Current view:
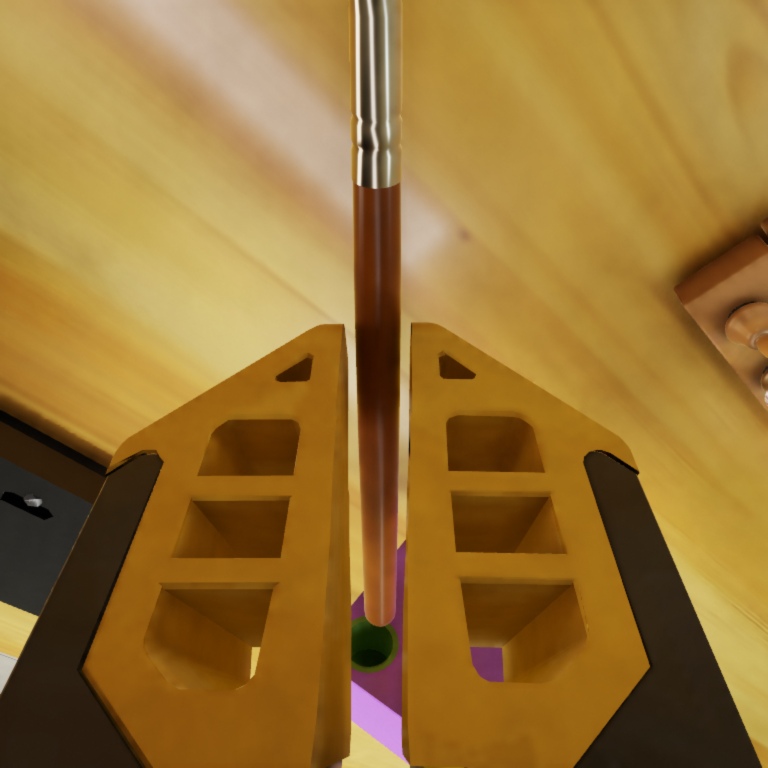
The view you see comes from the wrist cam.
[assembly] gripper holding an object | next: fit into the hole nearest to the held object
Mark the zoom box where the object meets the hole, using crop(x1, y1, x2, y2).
crop(320, 560, 470, 710)
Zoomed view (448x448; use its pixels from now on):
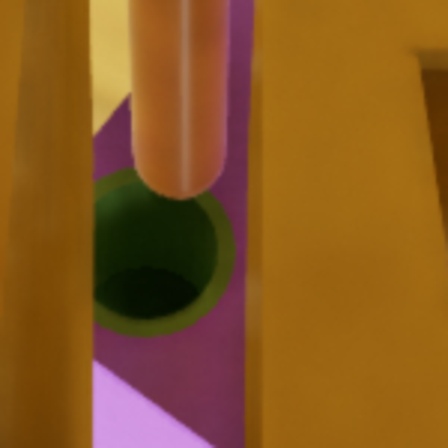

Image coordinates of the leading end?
[179, 166]

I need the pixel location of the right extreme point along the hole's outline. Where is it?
[218, 249]

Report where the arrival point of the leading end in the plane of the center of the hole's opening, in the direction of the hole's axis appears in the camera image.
[178, 229]

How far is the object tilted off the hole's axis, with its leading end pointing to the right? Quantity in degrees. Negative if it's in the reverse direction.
1

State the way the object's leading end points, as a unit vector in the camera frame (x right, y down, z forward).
[0.00, 0.75, 0.67]

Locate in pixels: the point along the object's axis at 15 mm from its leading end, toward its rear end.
[178, 62]

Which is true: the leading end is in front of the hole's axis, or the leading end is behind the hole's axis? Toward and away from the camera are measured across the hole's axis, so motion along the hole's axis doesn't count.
behind

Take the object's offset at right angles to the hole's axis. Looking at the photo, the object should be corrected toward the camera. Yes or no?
Yes

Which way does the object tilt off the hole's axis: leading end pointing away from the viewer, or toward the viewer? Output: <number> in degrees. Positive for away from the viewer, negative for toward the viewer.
1

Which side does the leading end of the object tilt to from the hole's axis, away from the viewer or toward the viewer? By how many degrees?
away, 1°

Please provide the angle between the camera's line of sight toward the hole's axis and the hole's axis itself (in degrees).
27°

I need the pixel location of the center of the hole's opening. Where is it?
[146, 248]

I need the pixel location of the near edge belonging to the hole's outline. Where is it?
[144, 319]

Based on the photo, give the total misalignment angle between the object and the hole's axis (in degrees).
1°
